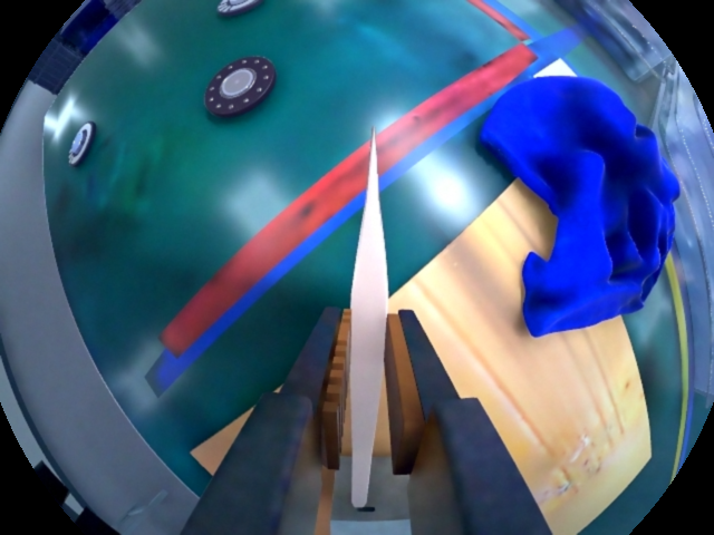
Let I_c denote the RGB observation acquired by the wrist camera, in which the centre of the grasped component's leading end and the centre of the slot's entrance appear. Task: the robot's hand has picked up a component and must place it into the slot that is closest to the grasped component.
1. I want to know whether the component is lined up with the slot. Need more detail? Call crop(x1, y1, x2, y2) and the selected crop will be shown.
crop(280, 415, 400, 535)
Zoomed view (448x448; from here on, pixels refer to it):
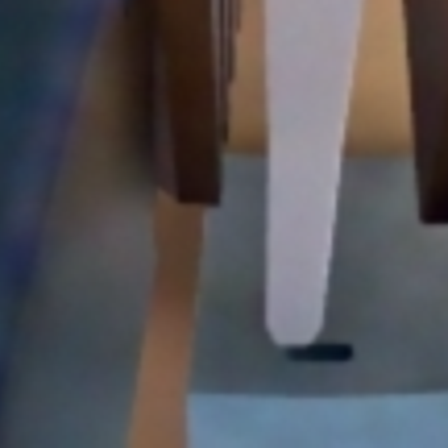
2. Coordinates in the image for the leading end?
(292, 339)
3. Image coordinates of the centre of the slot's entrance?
(319, 352)
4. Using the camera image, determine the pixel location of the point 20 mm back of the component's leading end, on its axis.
(301, 212)
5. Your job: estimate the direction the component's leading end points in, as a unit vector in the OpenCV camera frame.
[-0.04, 1.00, -0.02]
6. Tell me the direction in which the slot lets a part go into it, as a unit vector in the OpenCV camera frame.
[-0.03, 1.00, -0.01]
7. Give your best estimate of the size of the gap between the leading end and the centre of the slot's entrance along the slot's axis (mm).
2
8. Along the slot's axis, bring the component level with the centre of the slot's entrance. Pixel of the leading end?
(292, 348)
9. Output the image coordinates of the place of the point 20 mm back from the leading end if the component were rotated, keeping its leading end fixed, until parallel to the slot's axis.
(301, 214)
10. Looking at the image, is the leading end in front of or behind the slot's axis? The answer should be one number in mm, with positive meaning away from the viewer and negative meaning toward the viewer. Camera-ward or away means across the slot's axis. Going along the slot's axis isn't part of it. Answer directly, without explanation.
0
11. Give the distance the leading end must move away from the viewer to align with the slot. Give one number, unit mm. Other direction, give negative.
0
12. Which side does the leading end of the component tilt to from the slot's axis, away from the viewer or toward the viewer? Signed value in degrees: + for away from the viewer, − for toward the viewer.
-1
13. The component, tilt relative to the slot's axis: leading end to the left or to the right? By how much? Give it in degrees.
0 degrees
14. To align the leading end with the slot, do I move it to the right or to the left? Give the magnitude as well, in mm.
3 mm right
